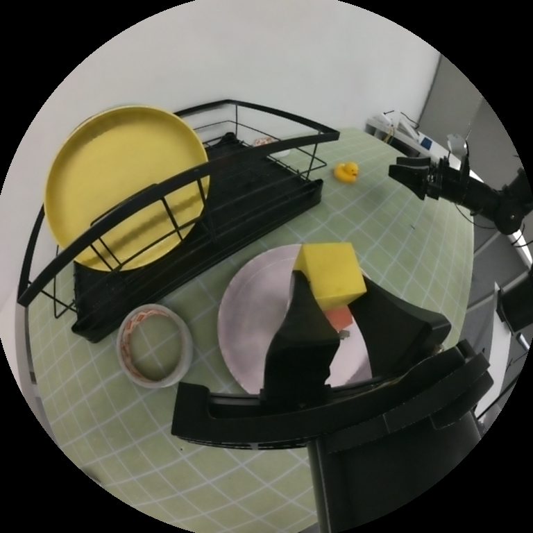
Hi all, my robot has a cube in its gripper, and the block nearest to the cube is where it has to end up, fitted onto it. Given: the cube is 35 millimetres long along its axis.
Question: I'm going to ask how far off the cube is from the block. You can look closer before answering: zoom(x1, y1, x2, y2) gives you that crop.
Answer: zoom(250, 230, 380, 360)
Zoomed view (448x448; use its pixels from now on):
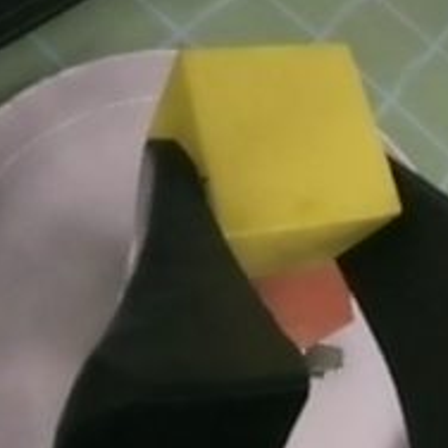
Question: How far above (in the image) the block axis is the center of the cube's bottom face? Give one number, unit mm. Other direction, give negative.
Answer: 8
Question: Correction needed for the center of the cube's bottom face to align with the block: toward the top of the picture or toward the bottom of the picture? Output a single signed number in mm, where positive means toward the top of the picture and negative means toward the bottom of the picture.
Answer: -8
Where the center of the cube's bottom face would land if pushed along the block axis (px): [221, 220]
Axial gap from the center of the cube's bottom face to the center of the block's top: 11 mm
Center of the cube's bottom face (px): [234, 201]
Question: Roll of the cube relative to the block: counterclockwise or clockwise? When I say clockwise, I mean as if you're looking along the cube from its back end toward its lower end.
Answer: Counterclockwise
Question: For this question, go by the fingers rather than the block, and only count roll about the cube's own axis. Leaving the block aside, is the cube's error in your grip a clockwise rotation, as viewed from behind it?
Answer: No
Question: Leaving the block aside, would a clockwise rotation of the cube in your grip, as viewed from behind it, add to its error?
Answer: No
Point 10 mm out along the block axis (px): [292, 238]
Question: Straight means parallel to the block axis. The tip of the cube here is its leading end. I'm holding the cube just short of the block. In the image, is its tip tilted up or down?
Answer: Up
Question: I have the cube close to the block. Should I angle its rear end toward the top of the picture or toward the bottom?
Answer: Top
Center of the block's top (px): [276, 253]
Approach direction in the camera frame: [-0.04, 0.50, 0.86]
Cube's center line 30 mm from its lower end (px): [284, 139]
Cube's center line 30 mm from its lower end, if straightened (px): [281, 131]
